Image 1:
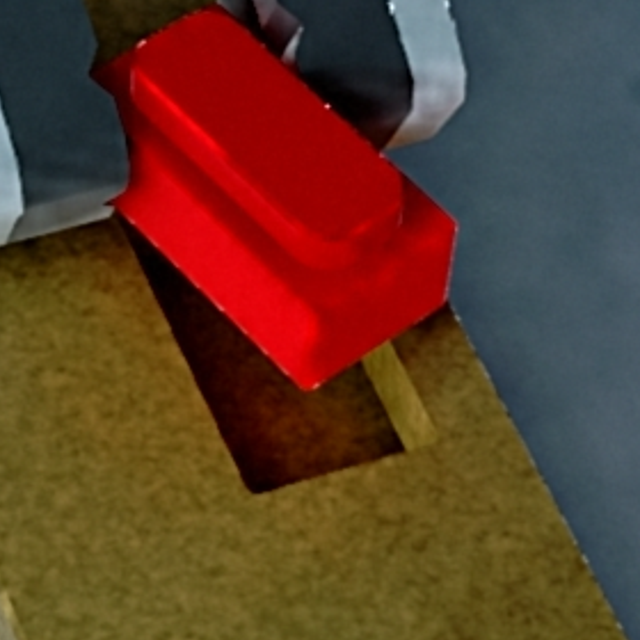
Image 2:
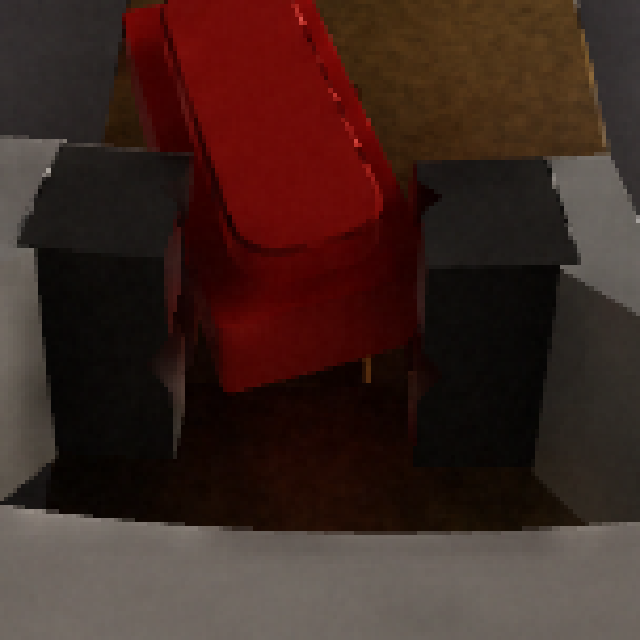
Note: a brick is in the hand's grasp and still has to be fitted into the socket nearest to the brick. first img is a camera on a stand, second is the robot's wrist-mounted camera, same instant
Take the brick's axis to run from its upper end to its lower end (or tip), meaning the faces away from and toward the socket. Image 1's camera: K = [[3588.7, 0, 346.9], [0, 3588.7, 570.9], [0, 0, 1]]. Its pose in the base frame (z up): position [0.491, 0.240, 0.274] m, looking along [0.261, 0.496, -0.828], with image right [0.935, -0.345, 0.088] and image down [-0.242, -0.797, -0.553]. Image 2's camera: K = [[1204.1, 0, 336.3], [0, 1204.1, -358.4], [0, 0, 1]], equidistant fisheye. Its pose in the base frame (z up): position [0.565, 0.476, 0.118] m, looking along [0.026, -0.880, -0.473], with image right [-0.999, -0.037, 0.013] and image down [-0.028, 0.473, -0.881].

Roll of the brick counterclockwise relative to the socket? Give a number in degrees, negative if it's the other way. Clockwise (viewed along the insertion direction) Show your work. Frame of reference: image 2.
Across its lower end, its midline runs from [171, 228] to [361, 182]
Matched to the socket, that would run from [169, 203] to [367, 207]
So it's rolled about 19° counterclockwise
Answer: 19

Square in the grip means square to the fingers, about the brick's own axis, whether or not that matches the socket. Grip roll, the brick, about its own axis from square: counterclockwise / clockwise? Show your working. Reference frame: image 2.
Across its lower end, its midline runs from [171, 228] to [361, 182]
Square in the fingers, that would run from [169, 201] to [367, 208]
So it's rolled about 20° counterclockwise
Answer: counterclockwise

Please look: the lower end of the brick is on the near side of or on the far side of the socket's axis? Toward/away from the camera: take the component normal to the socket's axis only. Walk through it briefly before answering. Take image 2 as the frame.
Image 2: lower end at [267, 206], socket at [265, 223]
Image 1: lower end at [257, 230], socket at [273, 321]
Let g be the gap along the axis, d the offset away from image 2's camera, and s the offset to the right in image 2
s ≈ 0.3 mm
In image 2 it looks 1.4 mm out along the axis: 0.56 g + 0.83 d = 1.4
In image 1 it looks 7.6 mm out along the axis: 0.61 g - 0.67 d - 0.41 s = 7.6
Solving: g = 8.3 mm, d = -3.9 mm
Answer: near side

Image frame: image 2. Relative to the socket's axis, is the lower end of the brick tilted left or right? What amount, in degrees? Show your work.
Lower end at [267, 206]
10 mm back along its center line: [264, 133]
If it were straight, that would be at [264, 132]
The difference has a component of 0.2 px left
At about 13.35 px/mm, that's 0.2 / 13.35 = 0.0 mm
Its upper end leans asin(0.0 / 10) = 0° that way
Answer: 0°
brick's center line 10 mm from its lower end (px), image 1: [264, 154]
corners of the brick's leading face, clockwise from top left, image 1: [68, 161], [210, 77], [449, 301], [306, 393]
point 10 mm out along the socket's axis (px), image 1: [282, 249]
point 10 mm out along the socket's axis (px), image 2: [261, 156]
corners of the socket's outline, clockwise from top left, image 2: [181, 82], [361, 85], [369, 387], [147, 381]
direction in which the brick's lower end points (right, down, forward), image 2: [-0.01, 0.88, 0.48]
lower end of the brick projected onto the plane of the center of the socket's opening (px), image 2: [270, 259]
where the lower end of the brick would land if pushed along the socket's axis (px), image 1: [250, 290]

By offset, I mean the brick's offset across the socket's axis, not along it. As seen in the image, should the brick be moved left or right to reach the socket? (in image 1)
Right
